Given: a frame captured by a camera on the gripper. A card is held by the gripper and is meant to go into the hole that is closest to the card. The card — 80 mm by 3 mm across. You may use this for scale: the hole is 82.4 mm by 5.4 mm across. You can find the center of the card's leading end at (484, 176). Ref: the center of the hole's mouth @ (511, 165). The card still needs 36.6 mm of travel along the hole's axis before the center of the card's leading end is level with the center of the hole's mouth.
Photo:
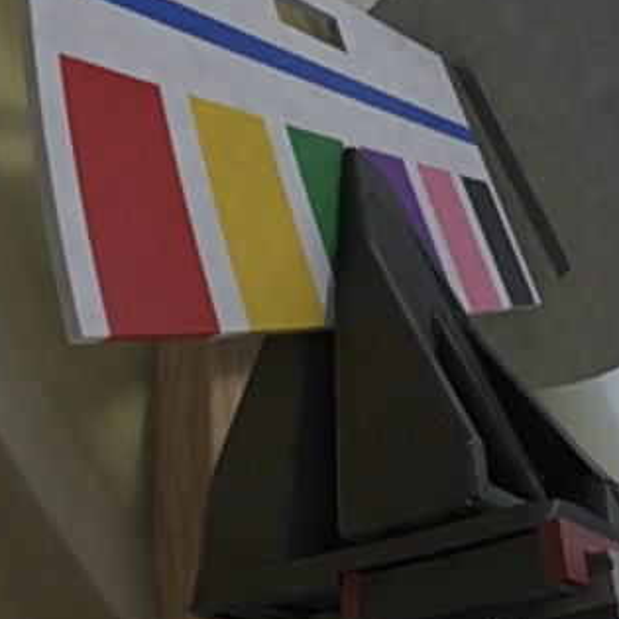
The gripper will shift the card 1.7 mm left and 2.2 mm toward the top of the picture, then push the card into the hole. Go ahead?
Not yet. Swing the card's rear end 6° right and 8° toward the bottom of the picture, pivoting on its leading end. Then make that move, and guide it straight in.
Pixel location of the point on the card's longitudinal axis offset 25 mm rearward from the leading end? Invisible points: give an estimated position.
(447, 165)
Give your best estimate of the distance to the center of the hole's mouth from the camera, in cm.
26.0 cm
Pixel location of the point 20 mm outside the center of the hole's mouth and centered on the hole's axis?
(494, 167)
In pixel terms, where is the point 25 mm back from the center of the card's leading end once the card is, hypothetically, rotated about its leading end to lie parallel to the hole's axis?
(455, 179)
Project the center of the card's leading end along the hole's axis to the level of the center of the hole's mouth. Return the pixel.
(516, 172)
